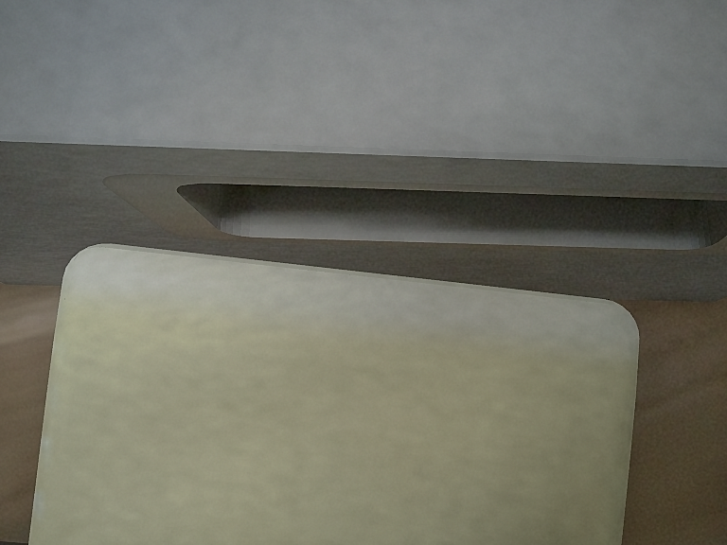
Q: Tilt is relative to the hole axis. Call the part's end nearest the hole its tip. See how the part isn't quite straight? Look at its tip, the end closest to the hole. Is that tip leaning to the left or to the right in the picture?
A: Right

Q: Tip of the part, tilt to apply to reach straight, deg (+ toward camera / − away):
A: -11°

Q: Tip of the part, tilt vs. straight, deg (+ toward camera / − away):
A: 11°

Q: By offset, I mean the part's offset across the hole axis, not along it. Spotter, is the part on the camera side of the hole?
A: Yes

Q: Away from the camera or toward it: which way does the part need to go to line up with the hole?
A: away

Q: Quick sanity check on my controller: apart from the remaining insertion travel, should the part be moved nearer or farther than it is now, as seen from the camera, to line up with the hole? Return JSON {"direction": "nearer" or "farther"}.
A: {"direction": "farther"}

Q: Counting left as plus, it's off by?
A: 14 mm
